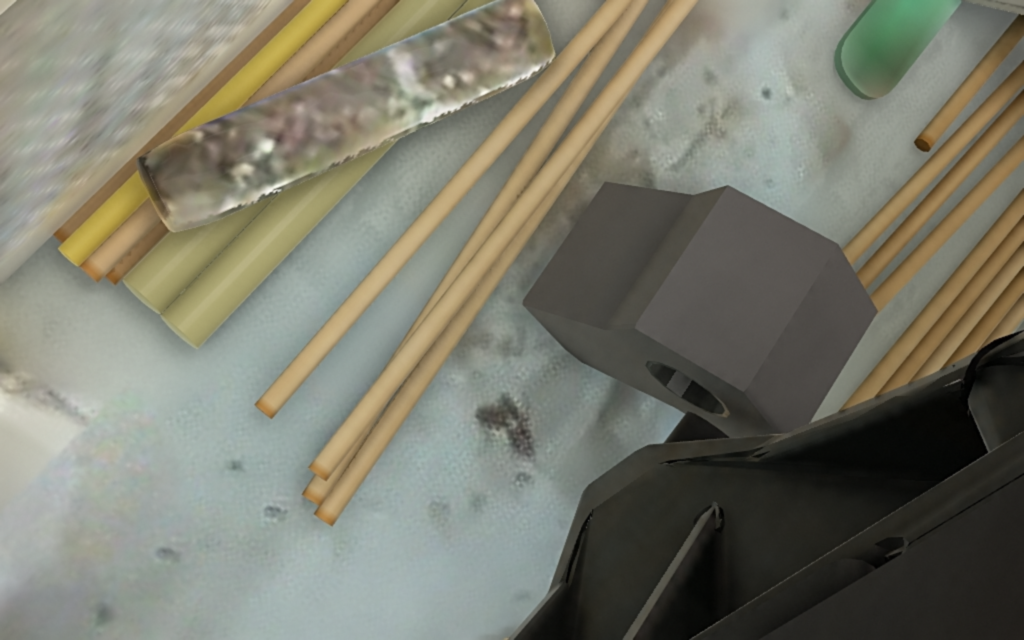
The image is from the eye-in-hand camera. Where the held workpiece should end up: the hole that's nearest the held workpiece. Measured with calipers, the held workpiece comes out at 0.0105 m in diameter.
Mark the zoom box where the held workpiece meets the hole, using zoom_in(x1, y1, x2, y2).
zoom_in(580, 210, 870, 500)
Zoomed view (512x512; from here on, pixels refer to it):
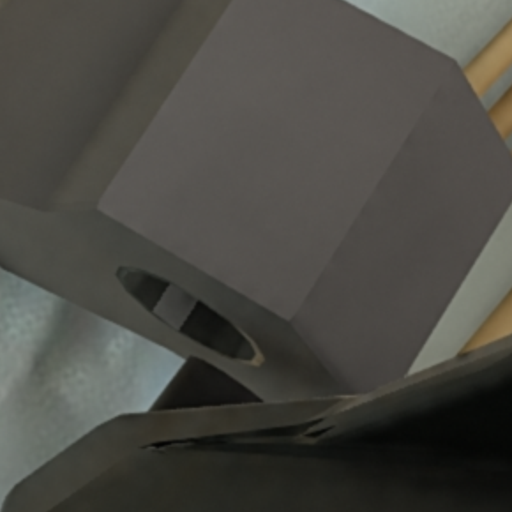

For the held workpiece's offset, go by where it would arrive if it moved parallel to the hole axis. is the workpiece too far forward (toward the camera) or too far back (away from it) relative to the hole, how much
too far forward, 3.8 mm

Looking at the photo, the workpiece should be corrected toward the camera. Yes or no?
No

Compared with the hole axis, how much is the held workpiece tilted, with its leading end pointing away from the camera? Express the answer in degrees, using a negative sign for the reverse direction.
-4
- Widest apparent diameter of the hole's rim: 155 px
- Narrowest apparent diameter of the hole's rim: 36 px
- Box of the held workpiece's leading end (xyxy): [188, 355, 297, 439]
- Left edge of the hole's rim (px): [122, 274]

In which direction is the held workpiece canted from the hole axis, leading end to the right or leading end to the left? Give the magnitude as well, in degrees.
5° right

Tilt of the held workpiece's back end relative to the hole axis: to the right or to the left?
Left
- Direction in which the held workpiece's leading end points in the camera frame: [0.62, -0.78, 0.12]
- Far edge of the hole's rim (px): [180, 332]
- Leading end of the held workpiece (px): [242, 397]
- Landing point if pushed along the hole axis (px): [270, 353]
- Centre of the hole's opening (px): [189, 316]
